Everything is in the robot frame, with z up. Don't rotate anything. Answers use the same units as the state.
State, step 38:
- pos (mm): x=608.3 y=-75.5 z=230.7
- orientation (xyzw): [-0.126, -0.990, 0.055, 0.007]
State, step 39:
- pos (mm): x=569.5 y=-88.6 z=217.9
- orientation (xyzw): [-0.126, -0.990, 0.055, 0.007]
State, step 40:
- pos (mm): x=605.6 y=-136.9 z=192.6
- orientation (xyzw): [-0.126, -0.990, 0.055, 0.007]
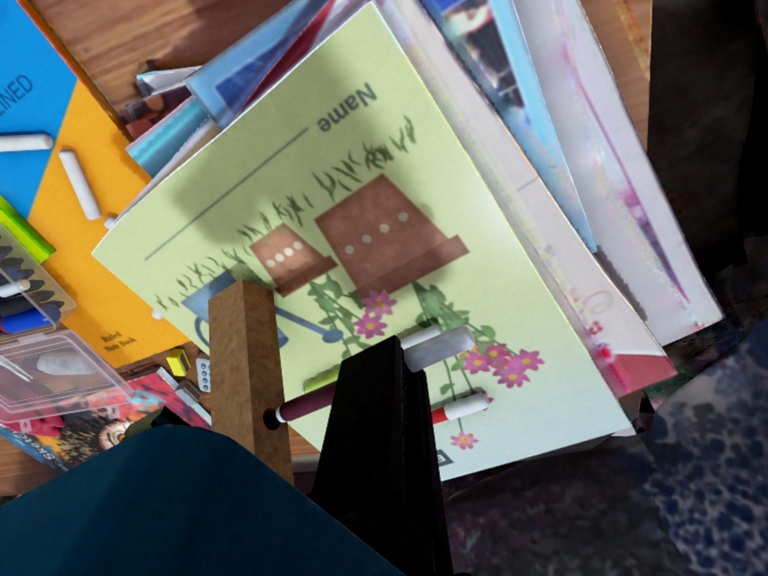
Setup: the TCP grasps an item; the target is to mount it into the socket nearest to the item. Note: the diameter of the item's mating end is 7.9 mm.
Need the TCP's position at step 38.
x=608.3 y=-75.5 z=230.7
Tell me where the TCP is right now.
x=605.6 y=-136.9 z=192.6
